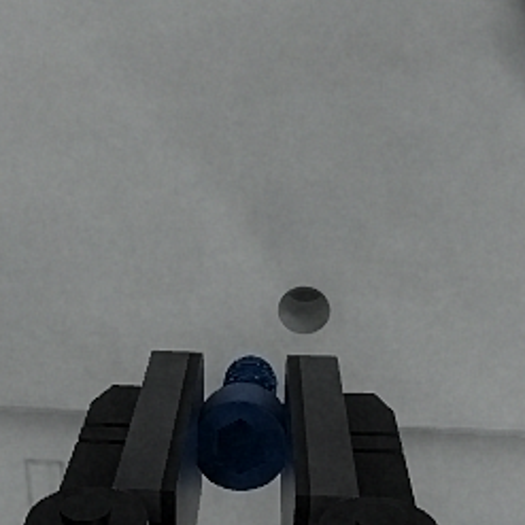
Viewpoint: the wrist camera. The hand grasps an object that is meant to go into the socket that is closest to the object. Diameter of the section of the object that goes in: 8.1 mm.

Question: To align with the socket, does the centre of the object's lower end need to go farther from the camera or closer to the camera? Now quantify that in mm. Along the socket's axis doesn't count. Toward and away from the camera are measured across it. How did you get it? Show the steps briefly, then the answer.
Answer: Leading end at [250, 381], socket at [304, 311]
Gap along the axis ≈ 24.4 mm
Pushed straight in, it lands at [259, 315]
Its miss has a component of 8.1 px farther from the camera
Scale that way ≈ 5.19 px/mm
Offset = 8.1 / 5.19 = 1.6 mm
Final answer: Closer, 1.6 mm
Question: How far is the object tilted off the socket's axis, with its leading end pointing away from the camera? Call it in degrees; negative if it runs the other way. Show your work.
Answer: If it were straight, the object would be seen about 28° from end-on
It's seen about 18° from end-on
Its back end leans 28 - 18 = 10° closer to the camera, so its leading end points farther from the camera
Final answer: 10
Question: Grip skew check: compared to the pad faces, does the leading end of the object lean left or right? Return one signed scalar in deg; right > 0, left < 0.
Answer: 2
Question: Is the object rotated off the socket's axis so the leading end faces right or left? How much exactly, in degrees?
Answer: 0°
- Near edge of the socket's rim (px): [306, 287]
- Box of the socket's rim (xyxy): [278, 287, 329, 334]
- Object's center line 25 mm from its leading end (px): [241, 438]
